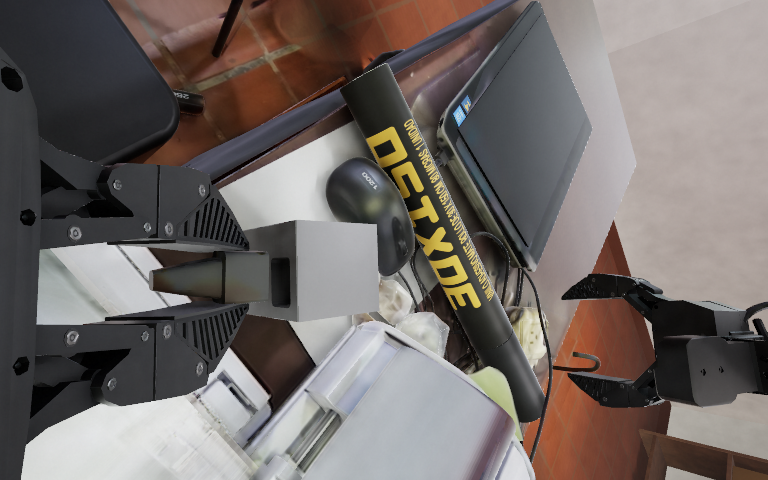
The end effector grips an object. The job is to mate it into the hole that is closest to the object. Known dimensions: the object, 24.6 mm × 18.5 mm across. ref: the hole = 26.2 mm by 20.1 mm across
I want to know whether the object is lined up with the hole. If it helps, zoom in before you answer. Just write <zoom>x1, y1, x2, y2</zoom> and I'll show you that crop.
<zoom>80, 150, 310, 380</zoom>
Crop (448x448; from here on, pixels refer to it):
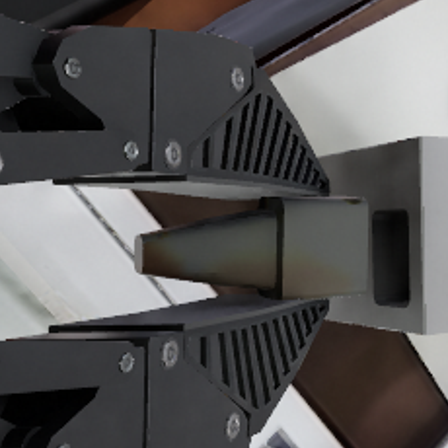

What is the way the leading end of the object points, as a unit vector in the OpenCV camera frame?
[0.75, 0.01, 0.66]

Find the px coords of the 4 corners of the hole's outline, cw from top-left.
(371, 210), (408, 207), (410, 309), (373, 304)

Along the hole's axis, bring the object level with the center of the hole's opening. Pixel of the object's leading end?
(390, 242)

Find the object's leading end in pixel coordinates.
(352, 244)

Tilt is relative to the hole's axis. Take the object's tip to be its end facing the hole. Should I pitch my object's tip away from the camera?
Yes.

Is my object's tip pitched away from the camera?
No.

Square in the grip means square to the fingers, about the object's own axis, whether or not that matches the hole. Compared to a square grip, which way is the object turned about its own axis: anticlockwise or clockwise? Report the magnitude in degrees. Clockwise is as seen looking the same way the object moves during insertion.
Clockwise, 5.2°

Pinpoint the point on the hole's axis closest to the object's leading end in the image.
(352, 260)

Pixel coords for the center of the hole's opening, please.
(390, 257)

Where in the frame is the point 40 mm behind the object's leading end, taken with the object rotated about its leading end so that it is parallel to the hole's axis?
(184, 252)

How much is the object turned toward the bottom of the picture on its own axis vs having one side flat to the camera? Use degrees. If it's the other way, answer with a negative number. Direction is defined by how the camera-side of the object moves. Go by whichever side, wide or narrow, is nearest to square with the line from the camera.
6.5

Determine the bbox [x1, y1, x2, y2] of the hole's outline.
[371, 207, 410, 309]

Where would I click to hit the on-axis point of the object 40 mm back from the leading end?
(183, 252)
